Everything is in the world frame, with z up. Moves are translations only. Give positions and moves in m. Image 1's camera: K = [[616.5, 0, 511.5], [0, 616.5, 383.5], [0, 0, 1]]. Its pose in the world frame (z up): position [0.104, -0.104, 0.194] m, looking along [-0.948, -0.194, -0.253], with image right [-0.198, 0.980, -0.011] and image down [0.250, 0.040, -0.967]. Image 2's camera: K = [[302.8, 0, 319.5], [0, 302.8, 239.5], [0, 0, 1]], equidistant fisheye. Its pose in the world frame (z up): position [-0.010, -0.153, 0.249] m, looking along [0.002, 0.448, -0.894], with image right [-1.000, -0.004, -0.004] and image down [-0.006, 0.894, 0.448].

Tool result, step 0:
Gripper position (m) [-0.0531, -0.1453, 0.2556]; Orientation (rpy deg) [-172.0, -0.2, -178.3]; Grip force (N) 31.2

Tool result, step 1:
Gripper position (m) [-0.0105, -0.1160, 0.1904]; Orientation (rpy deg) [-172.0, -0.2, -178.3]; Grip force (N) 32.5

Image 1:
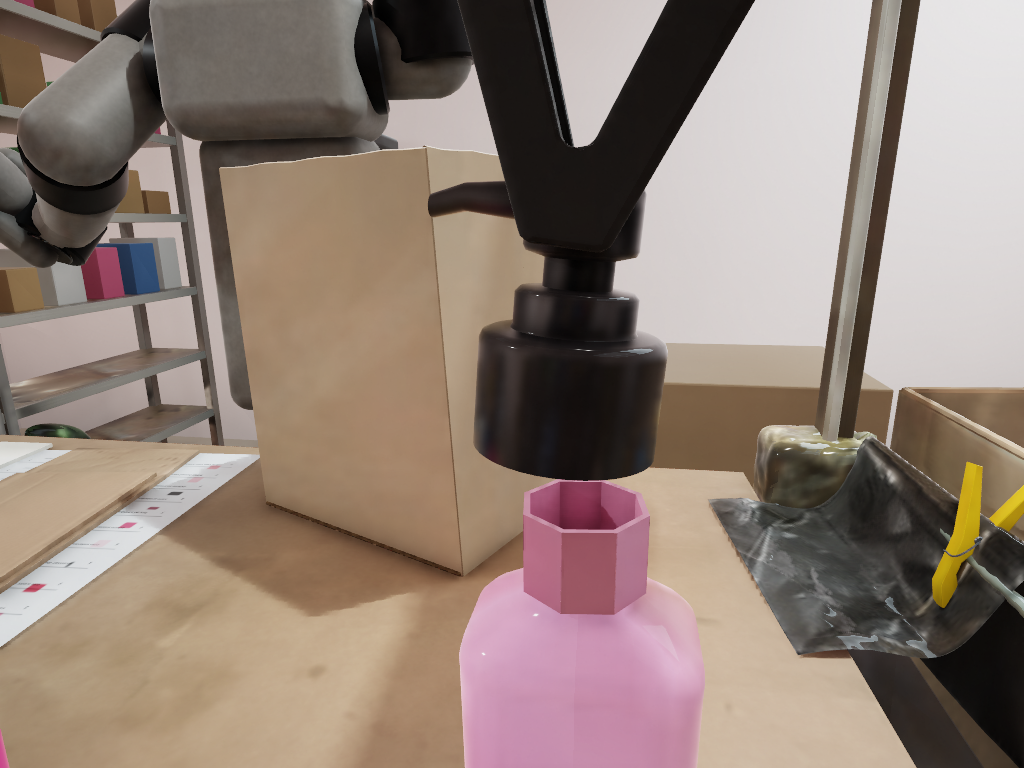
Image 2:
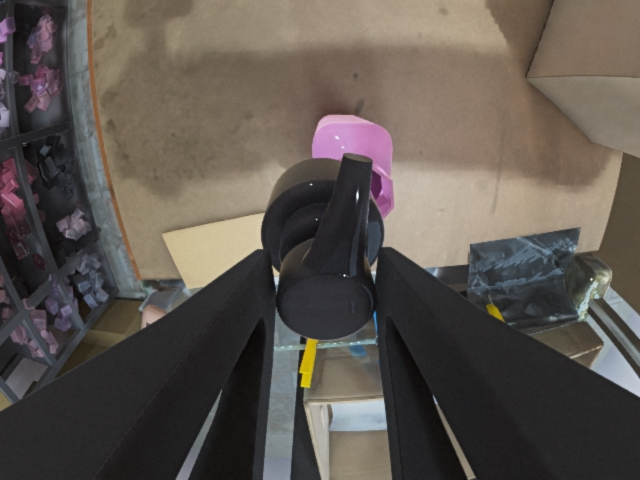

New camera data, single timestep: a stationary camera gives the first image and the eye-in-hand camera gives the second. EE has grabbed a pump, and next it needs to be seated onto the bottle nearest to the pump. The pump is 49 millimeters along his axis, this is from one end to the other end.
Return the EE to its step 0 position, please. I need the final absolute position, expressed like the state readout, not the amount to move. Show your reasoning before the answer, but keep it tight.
Now at [-0.0105, -0.1160, 0.1904]
Move by [-0.0426, -0.0293, 0.0652]
x: -0.0105 - 0.0426 = -0.0531
y: -0.1160 - 0.0293 = -0.1453
z: 0.1904 + 0.0652 = 0.2556
Answer: [-0.0531, -0.1453, 0.2556]

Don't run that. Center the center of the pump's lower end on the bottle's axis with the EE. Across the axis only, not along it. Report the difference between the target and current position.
[-0.0159, 0.0032, 0.0000]

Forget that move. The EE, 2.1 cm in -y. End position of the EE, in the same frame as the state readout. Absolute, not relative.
[-0.0105, -0.1370, 0.1904]

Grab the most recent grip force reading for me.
32.5 N
